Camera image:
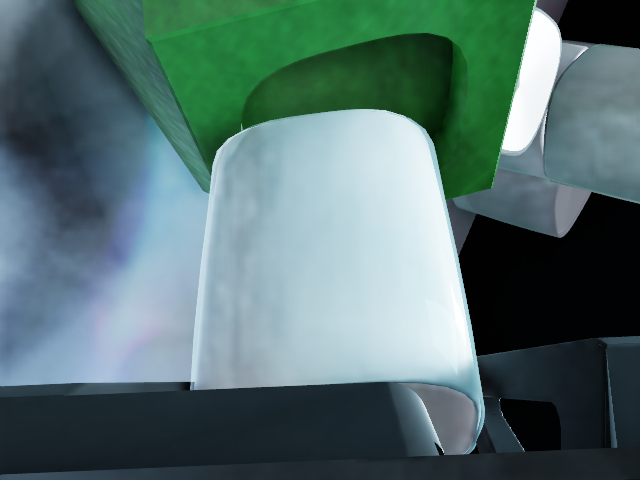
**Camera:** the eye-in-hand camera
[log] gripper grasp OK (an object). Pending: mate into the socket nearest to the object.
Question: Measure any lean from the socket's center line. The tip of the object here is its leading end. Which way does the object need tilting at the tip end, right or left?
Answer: Left
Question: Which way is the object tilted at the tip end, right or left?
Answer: Right
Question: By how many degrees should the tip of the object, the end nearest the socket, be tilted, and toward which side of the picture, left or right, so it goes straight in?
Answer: 9° to the left
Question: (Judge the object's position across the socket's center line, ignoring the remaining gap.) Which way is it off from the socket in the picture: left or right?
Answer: Left
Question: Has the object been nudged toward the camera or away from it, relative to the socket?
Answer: Away from it
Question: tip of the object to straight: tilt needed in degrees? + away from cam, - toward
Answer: -8°
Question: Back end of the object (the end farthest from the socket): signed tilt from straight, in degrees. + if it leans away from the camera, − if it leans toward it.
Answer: -8°
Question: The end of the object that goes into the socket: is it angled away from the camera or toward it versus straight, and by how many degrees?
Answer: Away from the camera, 8°
